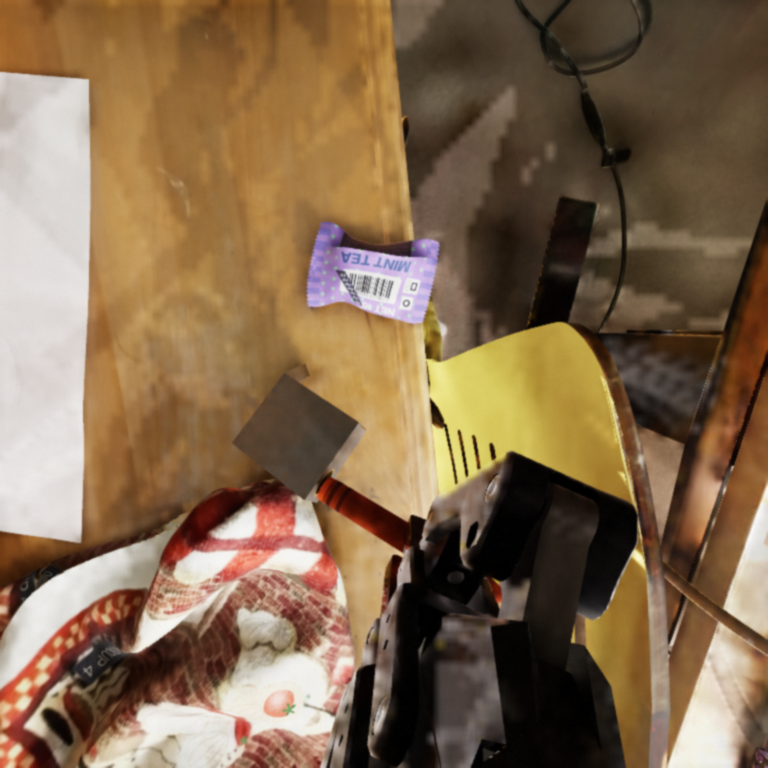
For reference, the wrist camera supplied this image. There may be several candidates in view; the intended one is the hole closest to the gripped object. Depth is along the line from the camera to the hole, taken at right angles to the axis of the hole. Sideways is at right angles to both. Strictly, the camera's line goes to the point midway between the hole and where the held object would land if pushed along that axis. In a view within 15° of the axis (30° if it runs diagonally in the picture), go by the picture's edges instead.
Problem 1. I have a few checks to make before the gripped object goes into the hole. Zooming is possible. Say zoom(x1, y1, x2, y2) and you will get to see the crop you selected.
zoom(270, 440, 390, 560)
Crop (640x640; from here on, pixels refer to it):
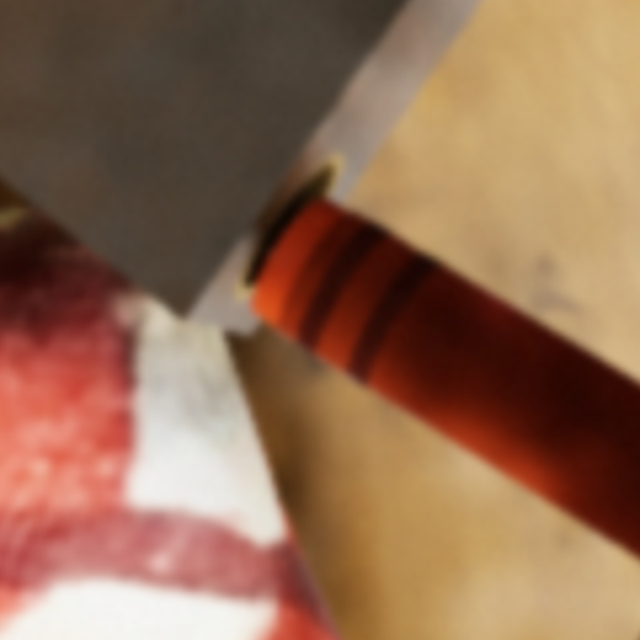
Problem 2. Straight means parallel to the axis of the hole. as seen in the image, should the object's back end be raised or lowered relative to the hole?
it should be lowered.
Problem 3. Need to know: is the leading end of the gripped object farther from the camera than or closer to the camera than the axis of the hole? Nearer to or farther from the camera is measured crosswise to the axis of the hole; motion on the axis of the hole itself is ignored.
Closer
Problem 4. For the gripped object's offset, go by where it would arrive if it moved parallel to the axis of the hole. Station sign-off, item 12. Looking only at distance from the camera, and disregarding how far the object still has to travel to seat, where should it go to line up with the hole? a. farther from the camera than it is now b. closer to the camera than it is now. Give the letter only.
a
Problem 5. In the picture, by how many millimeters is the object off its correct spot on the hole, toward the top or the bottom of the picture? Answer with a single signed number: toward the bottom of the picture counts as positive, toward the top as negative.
+2 mm
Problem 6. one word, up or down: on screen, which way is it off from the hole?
down
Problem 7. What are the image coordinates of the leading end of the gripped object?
(285, 251)
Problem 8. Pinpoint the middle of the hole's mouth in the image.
(290, 226)
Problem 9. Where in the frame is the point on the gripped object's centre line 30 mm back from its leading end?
(581, 434)
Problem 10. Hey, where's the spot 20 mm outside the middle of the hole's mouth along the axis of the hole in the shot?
(467, 359)
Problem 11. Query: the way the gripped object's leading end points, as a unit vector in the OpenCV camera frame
[-0.85, -0.41, 0.34]
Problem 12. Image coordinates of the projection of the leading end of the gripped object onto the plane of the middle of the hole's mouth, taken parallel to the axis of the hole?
(260, 232)
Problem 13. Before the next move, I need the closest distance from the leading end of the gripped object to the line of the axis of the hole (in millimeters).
6 mm
